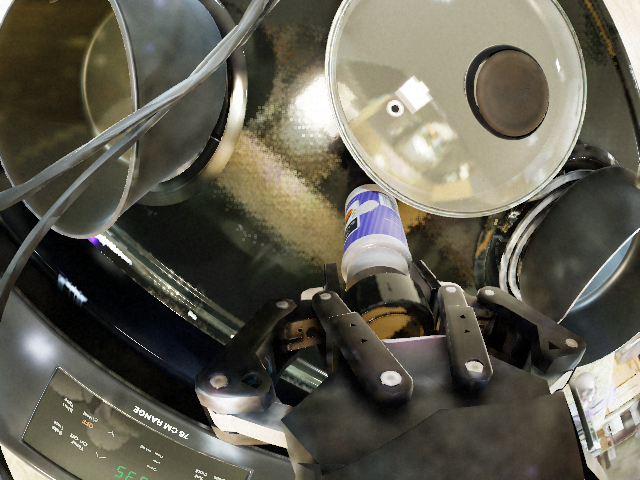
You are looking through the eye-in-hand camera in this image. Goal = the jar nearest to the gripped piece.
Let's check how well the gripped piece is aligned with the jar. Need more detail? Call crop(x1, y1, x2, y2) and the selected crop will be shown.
crop(340, 220, 500, 380)
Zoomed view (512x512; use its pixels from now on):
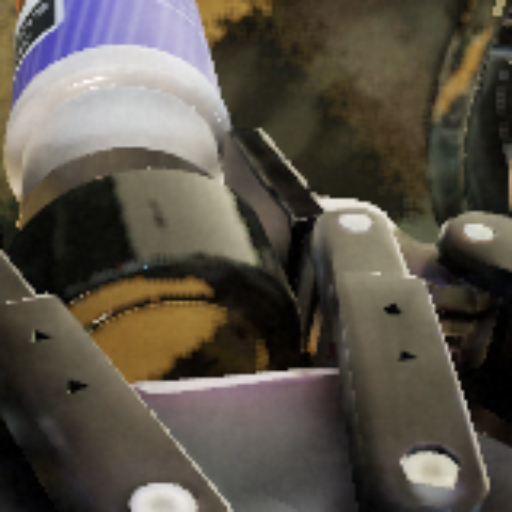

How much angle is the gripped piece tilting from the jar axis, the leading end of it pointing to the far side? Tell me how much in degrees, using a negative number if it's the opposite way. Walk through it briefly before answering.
Leading end at [135, 281]
20 mm back along its center line: [158, 373]
If it were straight, that would be at [141, 383]
The difference has a component of 6.7 px to the near side
At about 4.06 px/mm, that's 6.7 / 4.06 = 1.7 mm
Its rear end leans asin(1.7 / 20) = 5° that way, so its leading end points to the far side
Answer: 5

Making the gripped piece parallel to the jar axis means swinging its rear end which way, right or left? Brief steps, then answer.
Leading end at [135, 281]
20 mm back along its center line: [158, 373]
If it were straight, that would be at [141, 383]
The difference has a component of 17.4 px right
At about 6.97 px/mm, that's 17.4 / 6.97 = 2.5 mm
Its rear end leans asin(2.5 / 20) = 7° that way, so its leading end points left
Answer: Left

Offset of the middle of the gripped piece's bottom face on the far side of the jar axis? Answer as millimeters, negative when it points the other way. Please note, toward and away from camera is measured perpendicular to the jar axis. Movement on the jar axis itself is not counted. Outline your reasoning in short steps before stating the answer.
Leading end at [135, 281], jar at [124, 231]
Gap along the axis ≈ 18.5 mm
Pushed straight on, it lands at [129, 203]
Its miss has a component of 27.4 px to the near side
Scale that way ≈ 4.09 px/mm
Offset = 27.4 / 4.09 = 6.7 mm
Answer: -6.7
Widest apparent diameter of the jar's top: 212 px
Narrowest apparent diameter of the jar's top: 152 px
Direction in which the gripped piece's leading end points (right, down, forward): [0.00, -0.47, 0.88]
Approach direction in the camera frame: [0.11, -0.56, 0.82]
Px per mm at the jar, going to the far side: 4.0
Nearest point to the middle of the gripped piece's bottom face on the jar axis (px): [129, 309]
